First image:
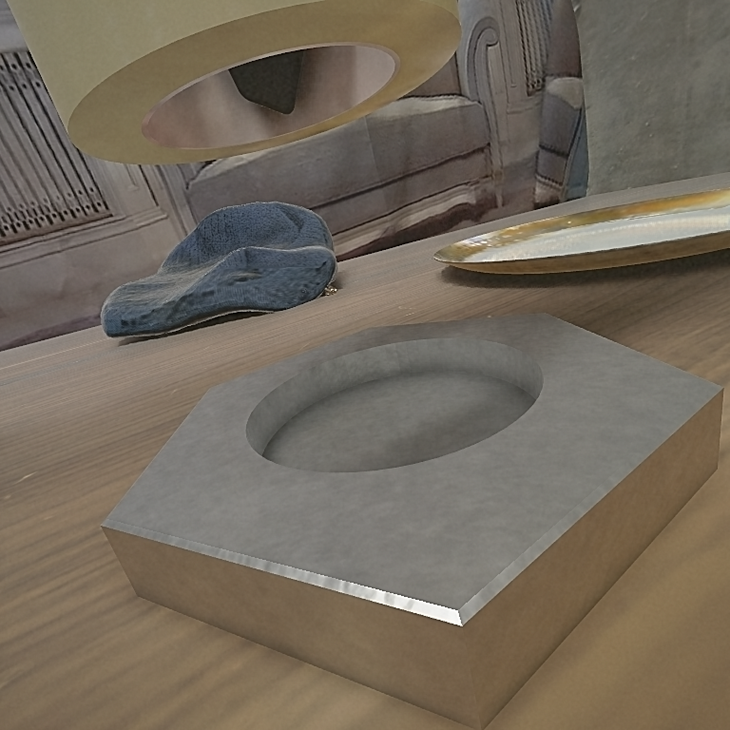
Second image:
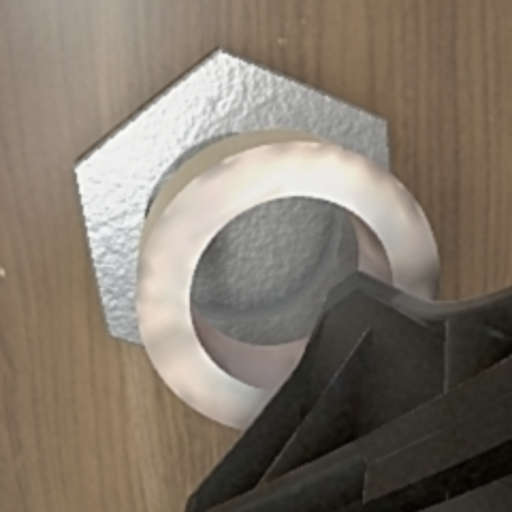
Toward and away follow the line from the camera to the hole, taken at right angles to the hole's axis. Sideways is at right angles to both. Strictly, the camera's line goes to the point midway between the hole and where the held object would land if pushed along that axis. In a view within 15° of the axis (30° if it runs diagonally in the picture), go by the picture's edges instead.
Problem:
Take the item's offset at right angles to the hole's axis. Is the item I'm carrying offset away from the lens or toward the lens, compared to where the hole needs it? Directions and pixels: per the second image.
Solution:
It's offset toward the lens.
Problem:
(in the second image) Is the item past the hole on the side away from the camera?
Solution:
No
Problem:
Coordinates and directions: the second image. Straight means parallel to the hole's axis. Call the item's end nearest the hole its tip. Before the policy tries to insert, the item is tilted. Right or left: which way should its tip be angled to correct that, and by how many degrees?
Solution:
Right, 2 degrees
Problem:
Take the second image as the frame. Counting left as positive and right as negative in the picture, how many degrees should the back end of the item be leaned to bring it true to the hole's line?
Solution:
2°
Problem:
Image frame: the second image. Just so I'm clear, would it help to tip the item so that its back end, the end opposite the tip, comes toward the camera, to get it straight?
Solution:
No
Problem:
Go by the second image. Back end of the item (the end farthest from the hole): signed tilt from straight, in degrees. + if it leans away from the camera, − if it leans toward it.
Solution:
-3°
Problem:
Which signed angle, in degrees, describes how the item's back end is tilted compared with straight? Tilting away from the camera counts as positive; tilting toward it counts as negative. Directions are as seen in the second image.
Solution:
-3°
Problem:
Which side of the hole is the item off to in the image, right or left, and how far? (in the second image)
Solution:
Right, 4.1 mm
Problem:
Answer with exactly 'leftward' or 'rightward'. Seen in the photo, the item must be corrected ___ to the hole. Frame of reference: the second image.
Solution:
leftward
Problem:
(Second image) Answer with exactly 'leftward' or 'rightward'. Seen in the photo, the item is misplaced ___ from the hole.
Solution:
rightward
